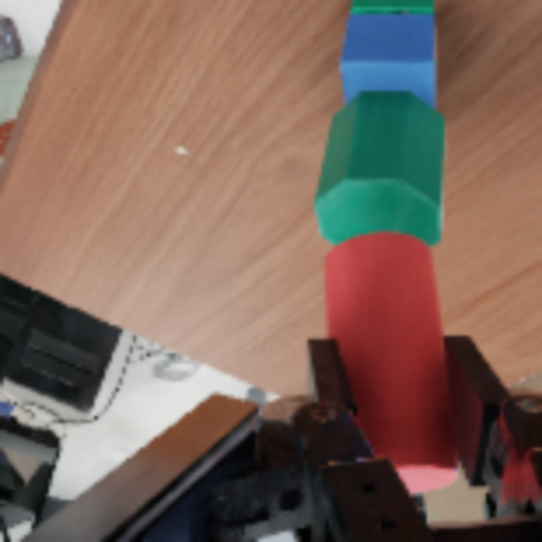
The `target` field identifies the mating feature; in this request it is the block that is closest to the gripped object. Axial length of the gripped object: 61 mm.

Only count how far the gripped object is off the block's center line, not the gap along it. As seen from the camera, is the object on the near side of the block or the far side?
near

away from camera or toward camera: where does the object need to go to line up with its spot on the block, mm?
away from camera, 8 mm

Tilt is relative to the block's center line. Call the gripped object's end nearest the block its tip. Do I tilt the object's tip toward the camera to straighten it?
No.

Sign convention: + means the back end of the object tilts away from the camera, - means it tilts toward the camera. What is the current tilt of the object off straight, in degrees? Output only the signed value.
+6

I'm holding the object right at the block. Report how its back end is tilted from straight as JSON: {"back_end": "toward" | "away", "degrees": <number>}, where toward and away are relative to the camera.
{"back_end": "away", "degrees": 6}

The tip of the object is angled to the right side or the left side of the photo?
It is angled to the left side.
